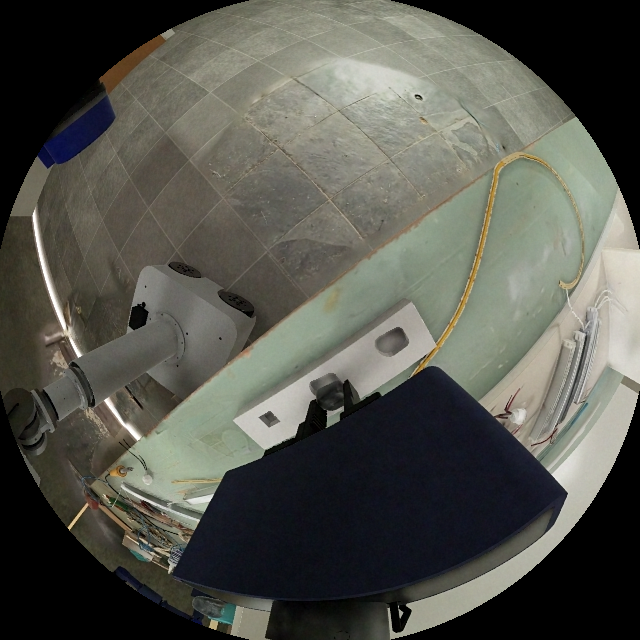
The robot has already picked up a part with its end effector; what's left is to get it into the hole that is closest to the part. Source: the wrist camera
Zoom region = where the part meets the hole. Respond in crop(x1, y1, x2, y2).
crop(270, 340, 370, 440)
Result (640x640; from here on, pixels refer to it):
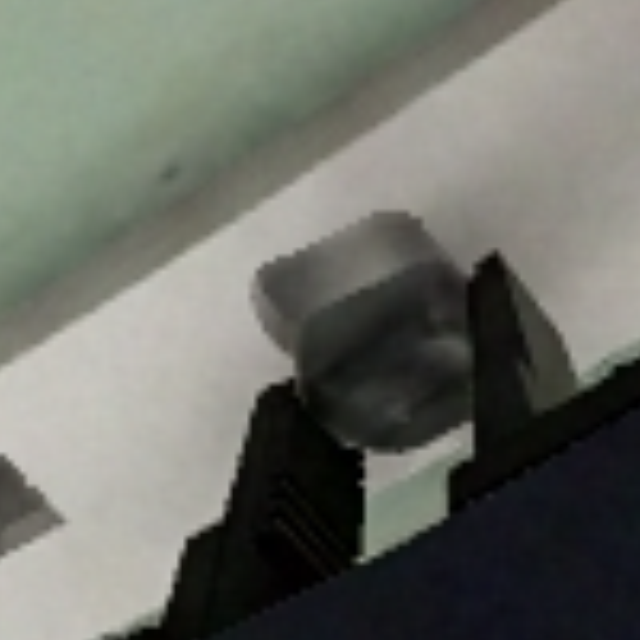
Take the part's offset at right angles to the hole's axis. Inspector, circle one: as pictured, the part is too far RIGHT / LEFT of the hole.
Right
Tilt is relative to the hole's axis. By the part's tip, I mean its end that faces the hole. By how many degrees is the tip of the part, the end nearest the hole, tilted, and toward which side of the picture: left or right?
5° to the left
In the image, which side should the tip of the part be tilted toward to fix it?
Right
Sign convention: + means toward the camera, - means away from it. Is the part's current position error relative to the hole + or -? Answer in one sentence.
The error is -.
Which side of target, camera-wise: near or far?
Far.
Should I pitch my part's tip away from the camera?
Yes.
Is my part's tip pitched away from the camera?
No.
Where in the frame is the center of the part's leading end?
(393, 329)
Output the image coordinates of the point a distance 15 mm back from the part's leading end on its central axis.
(406, 399)
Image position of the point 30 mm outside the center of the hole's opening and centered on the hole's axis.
(355, 420)
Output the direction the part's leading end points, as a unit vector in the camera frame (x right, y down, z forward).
[-0.07, -0.34, 0.94]
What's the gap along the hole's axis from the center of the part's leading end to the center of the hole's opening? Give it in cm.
0.46 cm
